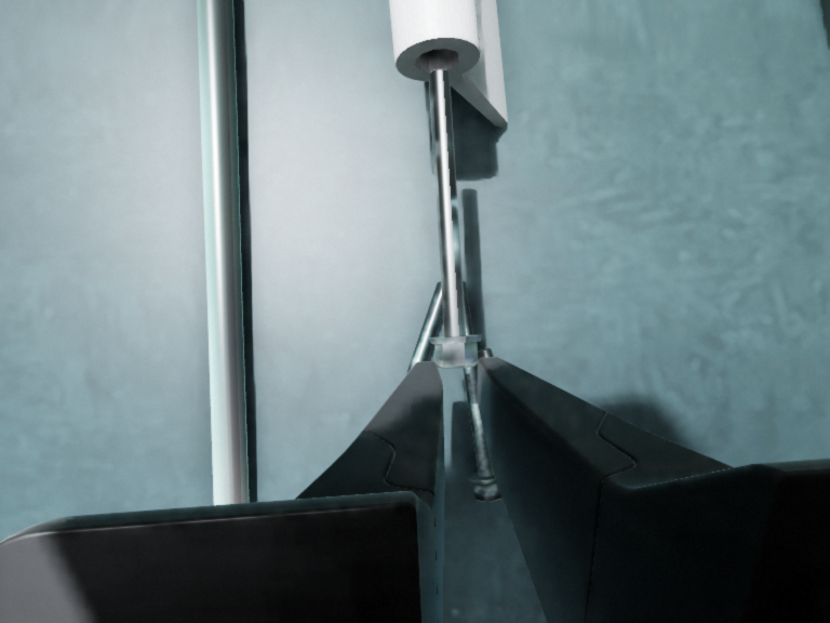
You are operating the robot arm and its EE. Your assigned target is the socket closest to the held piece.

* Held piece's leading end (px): [438, 72]
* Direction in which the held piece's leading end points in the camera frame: [-0.06, -1.00, 0.03]
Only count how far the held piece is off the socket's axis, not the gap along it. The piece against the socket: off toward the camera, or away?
toward the camera
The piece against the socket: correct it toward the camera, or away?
away
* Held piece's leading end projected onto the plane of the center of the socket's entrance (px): [437, 53]
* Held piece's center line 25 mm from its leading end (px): [446, 192]
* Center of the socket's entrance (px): [437, 61]
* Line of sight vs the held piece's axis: 64 degrees
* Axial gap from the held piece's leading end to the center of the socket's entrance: 4.0 mm
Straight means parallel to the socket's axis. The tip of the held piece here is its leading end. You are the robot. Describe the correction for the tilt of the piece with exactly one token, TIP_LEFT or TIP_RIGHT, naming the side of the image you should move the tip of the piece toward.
TIP_LEFT
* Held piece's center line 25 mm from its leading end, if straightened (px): [450, 192]
